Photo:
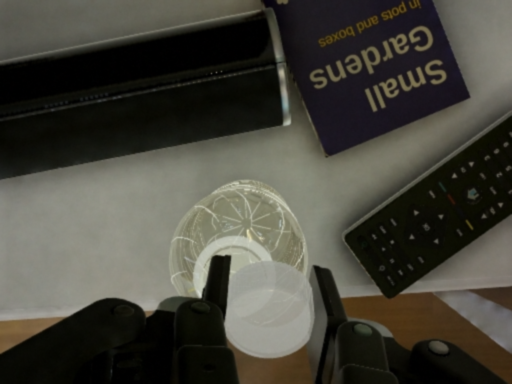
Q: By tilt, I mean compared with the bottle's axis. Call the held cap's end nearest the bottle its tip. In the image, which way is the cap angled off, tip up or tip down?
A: Tip up
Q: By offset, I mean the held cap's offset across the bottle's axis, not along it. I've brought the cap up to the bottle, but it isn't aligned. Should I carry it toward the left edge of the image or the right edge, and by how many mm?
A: The left edge, 12.6 mm
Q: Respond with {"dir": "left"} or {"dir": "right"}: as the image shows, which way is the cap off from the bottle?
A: {"dir": "right"}
